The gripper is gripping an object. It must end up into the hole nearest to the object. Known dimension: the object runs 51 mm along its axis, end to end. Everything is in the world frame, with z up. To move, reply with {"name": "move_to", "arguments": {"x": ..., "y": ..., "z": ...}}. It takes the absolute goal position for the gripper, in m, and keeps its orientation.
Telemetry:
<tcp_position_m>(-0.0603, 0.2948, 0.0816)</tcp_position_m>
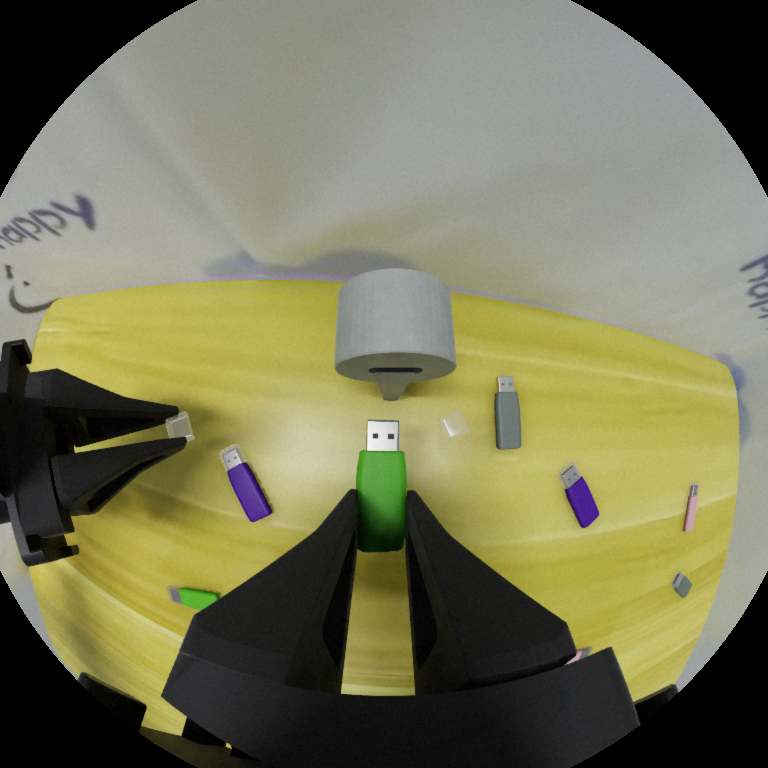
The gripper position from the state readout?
(-0.0603, 0.2948, 0.0816)
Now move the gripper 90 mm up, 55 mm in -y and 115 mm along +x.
{"name": "move_to", "arguments": {"x": 0.0547, "y": 0.2398, "z": 0.1716}}
